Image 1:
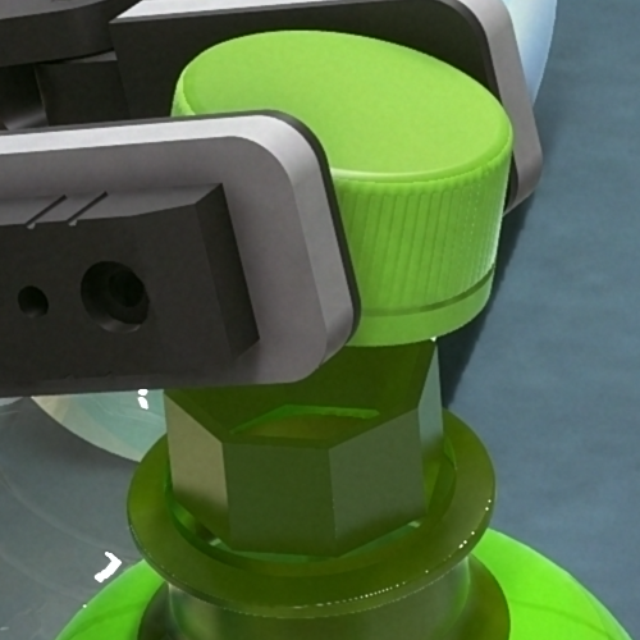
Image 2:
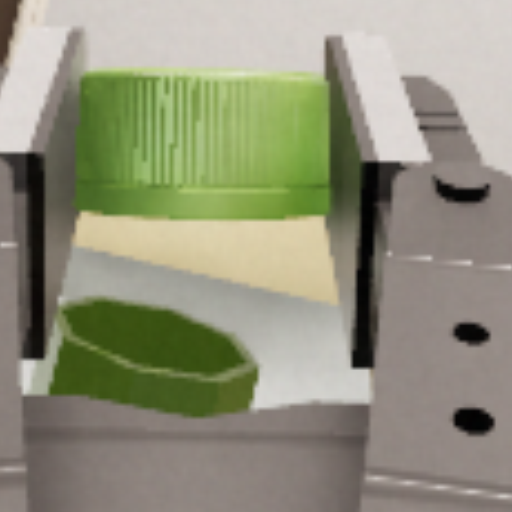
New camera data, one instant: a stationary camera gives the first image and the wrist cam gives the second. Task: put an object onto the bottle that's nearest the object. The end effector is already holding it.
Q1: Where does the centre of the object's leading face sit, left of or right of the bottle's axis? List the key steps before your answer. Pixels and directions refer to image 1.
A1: Bottom at (319, 262), bottle at (299, 367)
Gap along the axis ≈ 14.1 mm
Pushed straight on, it lands at (330, 391)
Its miss has a component of 29.1 px right
Scale that way ≈ 11.23 px/mm
Offset = 29.1 / 11.23 = 2.6 mm
=> Right
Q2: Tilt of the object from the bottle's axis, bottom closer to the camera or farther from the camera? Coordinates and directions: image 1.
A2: Closer
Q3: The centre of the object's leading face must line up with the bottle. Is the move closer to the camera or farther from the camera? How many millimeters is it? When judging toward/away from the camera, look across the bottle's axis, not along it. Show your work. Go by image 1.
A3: Image 1: bottom at (319, 262), bottle at (299, 367)
Image 2: bottom at (202, 209), bottle at (154, 336)
Let g be the gap along the axis, d the offset away from image 1's camera, and s the offset to the right in image 1
s ≈ 2.6 mm
In image 1 it looks 9.0 mm out along the axis: 0.8 g + 0.59 d = 9.0
In image 2 it looks 14.7 mm out along the axis: 0.96 g - 0.15 d + 0.25 s = 14.7
Solving: g = 14.0 mm, d = -3.8 mm
=> Farther, 3.8 mm
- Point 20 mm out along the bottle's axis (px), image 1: (283, 184)
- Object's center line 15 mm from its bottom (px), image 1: (345, 109)
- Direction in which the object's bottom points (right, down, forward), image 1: [-0.16, 0.88, 0.45]
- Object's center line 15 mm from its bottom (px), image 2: (204, 78)
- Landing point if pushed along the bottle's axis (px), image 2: (173, 329)
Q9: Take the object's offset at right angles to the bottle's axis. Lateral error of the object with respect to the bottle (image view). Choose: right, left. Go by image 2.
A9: Right
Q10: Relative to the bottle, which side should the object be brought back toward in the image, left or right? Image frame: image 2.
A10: Left
